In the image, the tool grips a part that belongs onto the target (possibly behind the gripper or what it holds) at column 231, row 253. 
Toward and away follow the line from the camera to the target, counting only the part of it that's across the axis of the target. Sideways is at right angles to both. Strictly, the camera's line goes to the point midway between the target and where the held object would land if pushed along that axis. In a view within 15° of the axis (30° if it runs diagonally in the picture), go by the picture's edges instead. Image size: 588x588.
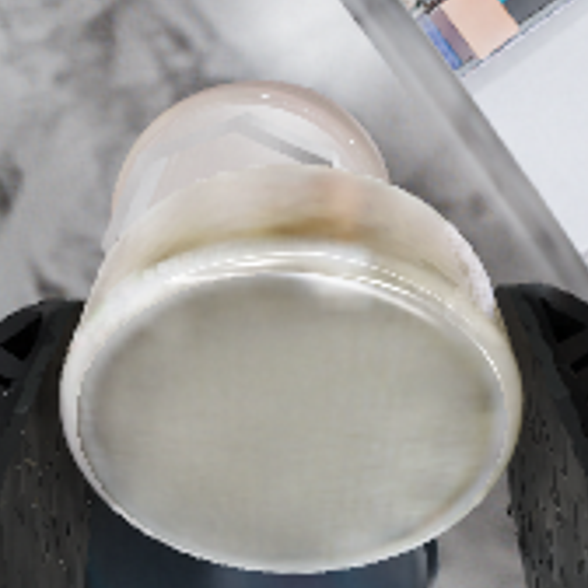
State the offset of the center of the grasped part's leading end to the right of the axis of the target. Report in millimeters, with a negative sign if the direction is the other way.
9

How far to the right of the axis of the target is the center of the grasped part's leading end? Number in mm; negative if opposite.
9

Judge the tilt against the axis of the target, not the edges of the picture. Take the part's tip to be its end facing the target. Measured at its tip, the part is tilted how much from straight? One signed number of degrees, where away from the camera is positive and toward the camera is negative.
-16°

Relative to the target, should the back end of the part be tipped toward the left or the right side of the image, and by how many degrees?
Toward the left side, 12 degrees

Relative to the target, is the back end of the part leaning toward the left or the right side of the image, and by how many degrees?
Toward the right side, 12 degrees

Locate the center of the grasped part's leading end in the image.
(292, 338)

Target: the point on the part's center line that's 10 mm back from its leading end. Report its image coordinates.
(291, 420)

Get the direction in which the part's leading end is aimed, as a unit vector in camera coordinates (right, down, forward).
[-0.03, -0.42, 0.91]

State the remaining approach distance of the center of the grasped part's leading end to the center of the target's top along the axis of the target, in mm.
17 mm

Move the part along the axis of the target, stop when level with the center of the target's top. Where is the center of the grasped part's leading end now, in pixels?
(307, 285)

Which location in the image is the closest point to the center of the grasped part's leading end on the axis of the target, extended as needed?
(197, 299)
